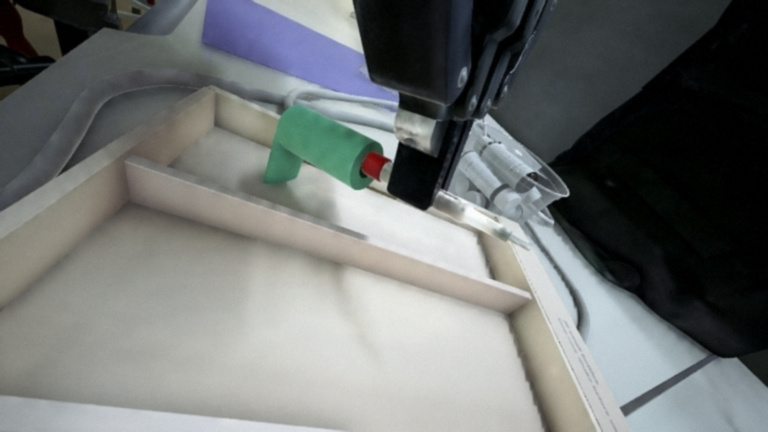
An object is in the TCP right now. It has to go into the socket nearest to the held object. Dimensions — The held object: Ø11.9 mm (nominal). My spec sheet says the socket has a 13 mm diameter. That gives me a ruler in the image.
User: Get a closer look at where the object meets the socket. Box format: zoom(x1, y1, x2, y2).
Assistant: zoom(300, 90, 400, 190)
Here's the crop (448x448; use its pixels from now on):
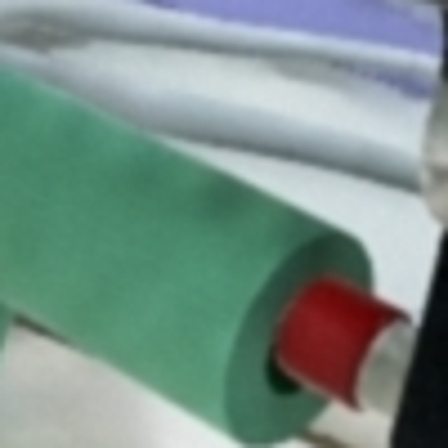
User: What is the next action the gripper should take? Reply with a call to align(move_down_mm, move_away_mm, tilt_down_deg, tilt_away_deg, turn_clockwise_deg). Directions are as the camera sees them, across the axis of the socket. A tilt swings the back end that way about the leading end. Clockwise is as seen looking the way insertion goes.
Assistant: align(2.4, 6.8, 0, -1, 0)
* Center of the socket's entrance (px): (302, 344)
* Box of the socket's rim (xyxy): [265, 292, 338, 395]
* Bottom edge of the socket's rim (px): (277, 394)
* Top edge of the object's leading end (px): (325, 272)
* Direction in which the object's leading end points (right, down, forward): [-0.79, -0.48, 0.37]
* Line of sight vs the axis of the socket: 59 degrees
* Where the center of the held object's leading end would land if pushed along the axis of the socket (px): (284, 311)
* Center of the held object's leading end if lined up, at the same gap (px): (319, 353)
